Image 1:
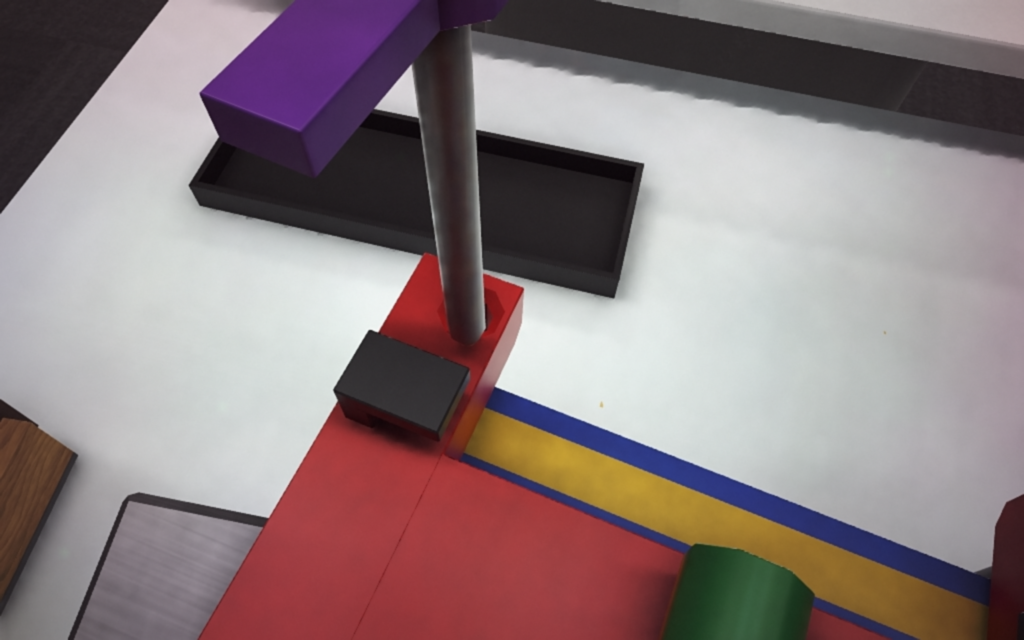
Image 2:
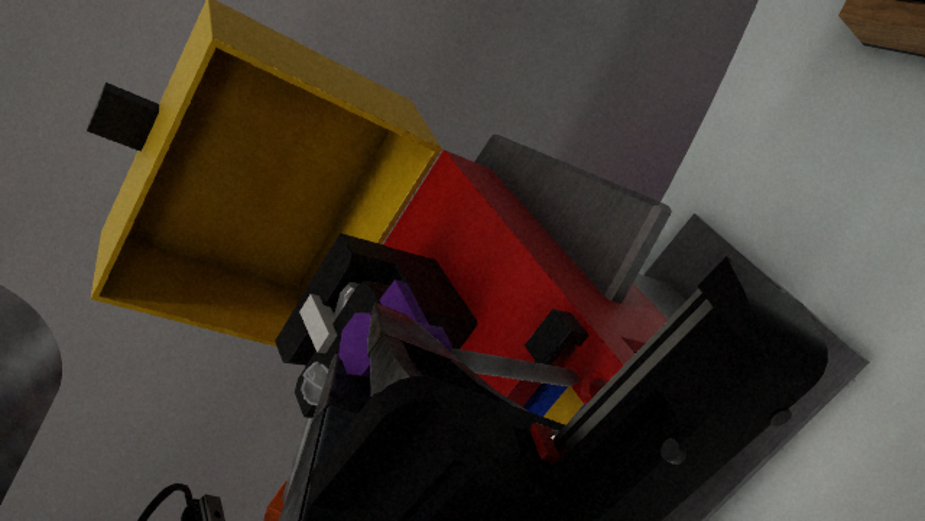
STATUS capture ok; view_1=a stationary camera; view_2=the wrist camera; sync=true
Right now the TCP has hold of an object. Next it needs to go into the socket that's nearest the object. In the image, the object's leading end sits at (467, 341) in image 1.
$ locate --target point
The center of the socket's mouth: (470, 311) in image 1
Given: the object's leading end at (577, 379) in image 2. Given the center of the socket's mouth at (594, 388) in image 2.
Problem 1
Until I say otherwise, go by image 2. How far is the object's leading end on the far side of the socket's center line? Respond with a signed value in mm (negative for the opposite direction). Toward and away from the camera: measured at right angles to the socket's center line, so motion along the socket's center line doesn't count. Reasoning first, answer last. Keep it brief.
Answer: Image 2: leading end at (577, 379), socket at (594, 388)
Image 1: leading end at (467, 341), socket at (470, 311)
Let g be the gap along the axis, d the offset away from image 2's camera, and s the offset downward in image 2
s ≈ -2.3 mm
In image 2 it looks 6.1 mm out along the axis: 0.59 g + 0.81 d + 0.01 s = 6.1
In image 1 it looks -5.3 mm out along the axis: 0.51 g - 0.84 d + 0.18 s = -5.3
Solving: g = 1.3 mm, d = 6.6 mm
So: 6.6
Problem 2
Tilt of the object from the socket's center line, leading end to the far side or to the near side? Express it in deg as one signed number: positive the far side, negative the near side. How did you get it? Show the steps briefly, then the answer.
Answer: Leading end at (577, 379)
50 mm back along its center line: (478, 363)
If it were straight, that would be at (475, 364)
The difference has a component of 2.6 px to the near side
At about 2.32 px/mm, that's 2.6 / 2.32 = 1.1 mm
Its back end leans asin(1.1 / 50) = 1° that way, so its leading end points to the far side
So: 1
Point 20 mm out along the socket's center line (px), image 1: (467, 246)
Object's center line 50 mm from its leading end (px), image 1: (447, 128)
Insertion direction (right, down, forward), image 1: [-0.02, 0.50, 0.86]
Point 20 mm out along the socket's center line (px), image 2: (557, 383)
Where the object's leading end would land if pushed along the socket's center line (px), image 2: (579, 379)
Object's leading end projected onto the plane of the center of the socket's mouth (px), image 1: (468, 345)
